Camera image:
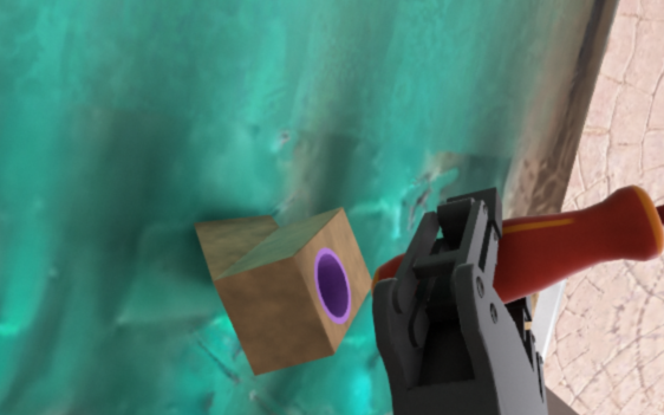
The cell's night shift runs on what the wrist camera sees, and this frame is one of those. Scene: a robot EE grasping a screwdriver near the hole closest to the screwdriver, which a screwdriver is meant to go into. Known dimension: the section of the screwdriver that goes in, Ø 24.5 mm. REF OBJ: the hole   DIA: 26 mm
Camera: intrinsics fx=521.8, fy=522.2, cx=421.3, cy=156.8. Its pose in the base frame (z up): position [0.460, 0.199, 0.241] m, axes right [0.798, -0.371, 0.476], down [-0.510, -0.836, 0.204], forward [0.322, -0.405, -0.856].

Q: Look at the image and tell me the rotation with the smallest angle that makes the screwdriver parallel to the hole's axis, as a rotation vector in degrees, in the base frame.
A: [-1, -1, 1]
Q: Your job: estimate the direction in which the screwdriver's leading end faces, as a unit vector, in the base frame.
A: [-0.84, 0.02, -0.54]
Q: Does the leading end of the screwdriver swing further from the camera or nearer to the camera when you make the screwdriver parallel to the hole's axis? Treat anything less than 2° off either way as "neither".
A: neither
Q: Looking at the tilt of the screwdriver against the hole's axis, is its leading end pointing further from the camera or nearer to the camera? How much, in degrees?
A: Nearer, 2°
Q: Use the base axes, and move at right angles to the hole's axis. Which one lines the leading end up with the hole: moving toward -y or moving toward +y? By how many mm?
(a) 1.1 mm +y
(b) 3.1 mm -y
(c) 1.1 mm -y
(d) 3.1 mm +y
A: b
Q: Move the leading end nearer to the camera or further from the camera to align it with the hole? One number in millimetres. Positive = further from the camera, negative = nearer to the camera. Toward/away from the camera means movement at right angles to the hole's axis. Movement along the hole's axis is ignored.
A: 16.7
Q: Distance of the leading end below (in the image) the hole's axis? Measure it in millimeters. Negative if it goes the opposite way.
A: 8.5
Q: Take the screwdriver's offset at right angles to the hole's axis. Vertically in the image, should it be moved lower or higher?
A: Higher
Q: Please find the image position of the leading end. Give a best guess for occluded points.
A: [375, 296]
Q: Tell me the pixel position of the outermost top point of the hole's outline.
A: [325, 253]
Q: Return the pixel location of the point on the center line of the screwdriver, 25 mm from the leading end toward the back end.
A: [440, 278]
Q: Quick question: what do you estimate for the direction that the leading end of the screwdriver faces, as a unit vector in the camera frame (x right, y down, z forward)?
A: [-0.93, 0.31, 0.18]
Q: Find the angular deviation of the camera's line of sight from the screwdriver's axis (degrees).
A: 71°
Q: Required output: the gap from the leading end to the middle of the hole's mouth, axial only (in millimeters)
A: 22.8 mm
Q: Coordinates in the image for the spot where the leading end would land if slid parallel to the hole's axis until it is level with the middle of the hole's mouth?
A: [320, 312]
